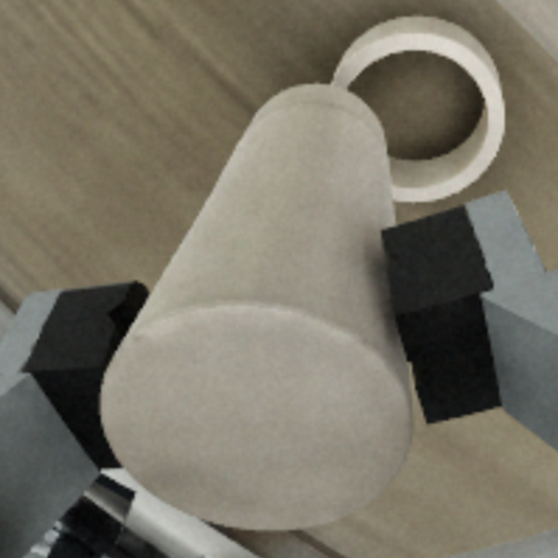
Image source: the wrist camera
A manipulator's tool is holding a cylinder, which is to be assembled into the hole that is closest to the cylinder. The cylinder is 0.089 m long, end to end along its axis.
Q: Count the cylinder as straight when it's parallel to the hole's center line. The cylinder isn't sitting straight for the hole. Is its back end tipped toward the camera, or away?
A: Toward

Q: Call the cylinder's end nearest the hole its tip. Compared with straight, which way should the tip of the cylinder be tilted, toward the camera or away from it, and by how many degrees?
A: Toward the camera, 10°

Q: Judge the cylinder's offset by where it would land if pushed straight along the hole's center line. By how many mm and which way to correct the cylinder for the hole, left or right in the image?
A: 19 mm right

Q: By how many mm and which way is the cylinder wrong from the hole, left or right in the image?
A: 19 mm left

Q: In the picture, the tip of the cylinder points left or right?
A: left

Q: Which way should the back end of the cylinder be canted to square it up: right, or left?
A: It should be canted left.

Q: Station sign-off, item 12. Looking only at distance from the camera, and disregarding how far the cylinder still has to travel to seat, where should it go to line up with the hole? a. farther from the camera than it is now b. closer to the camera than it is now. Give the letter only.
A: b

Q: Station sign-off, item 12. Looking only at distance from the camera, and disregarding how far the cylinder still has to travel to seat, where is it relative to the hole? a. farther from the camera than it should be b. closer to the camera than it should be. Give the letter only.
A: a

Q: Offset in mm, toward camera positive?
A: -6 mm
